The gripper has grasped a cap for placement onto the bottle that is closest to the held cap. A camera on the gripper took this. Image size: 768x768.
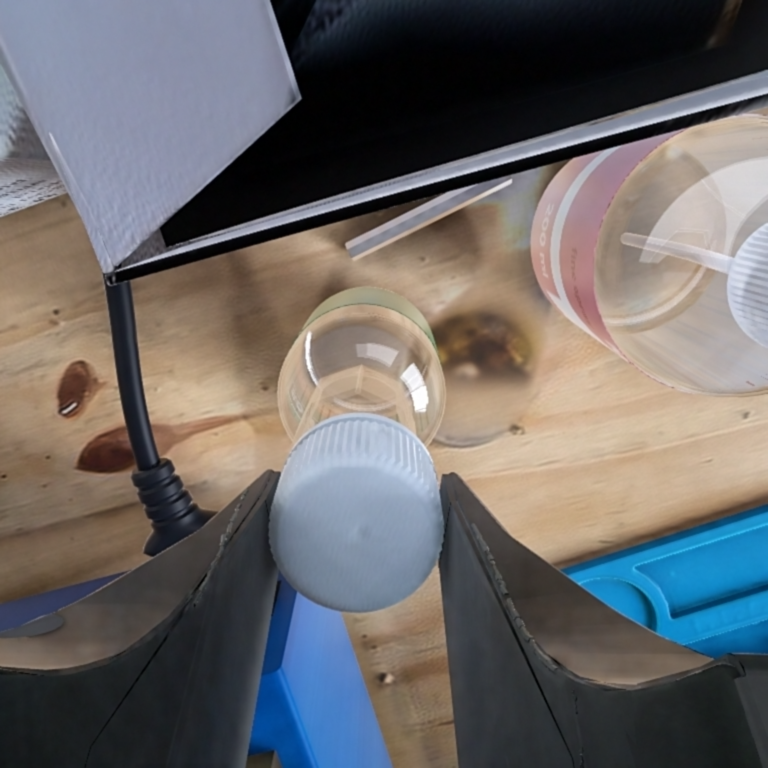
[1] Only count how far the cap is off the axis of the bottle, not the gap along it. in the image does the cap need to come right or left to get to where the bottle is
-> left
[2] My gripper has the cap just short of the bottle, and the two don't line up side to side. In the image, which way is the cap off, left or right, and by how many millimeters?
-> Right, 1.8 mm
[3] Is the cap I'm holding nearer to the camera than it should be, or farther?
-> It's farther than it should be.
